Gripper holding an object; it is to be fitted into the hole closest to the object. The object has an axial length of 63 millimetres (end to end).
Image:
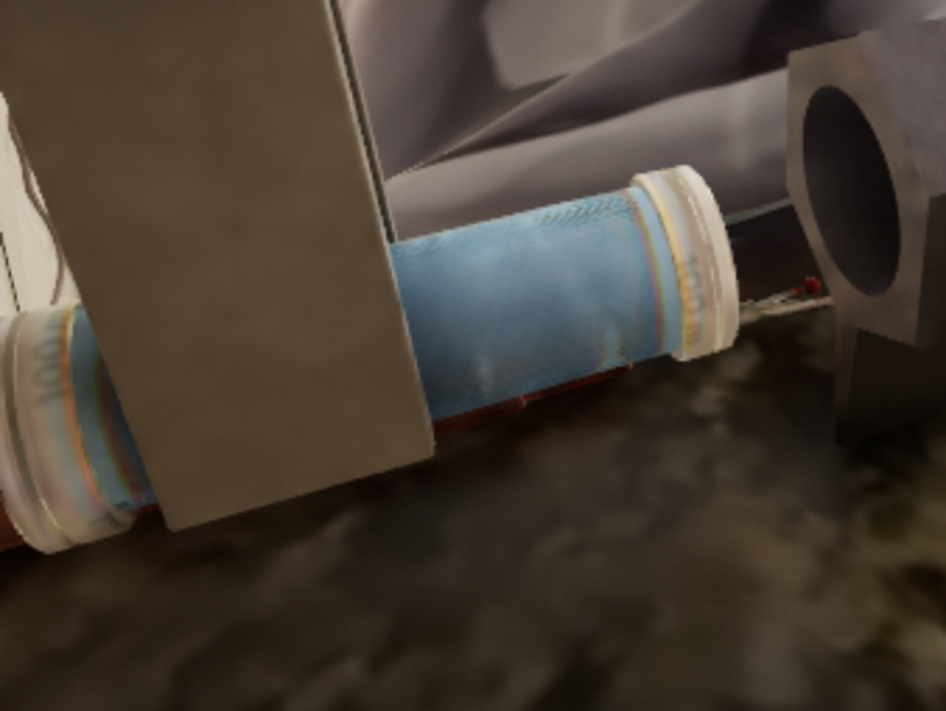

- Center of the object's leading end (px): [708, 255]
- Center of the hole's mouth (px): [847, 191]
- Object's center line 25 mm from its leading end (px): [467, 317]
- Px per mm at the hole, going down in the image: 9.8
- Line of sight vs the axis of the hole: 66.8°
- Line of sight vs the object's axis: 75.3°
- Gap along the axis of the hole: 1.18 cm
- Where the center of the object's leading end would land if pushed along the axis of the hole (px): [807, 229]
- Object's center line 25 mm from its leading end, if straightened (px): [468, 318]

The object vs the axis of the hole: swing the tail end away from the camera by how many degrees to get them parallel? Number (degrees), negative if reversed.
-0.5

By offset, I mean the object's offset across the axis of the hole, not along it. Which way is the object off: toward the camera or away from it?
Away from the camera, 14.1 mm.

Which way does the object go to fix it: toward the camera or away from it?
Toward the camera, 14.1 mm.

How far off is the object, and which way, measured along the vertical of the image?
2.9 mm toward the bottom

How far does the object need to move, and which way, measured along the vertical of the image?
2.9 mm toward the top
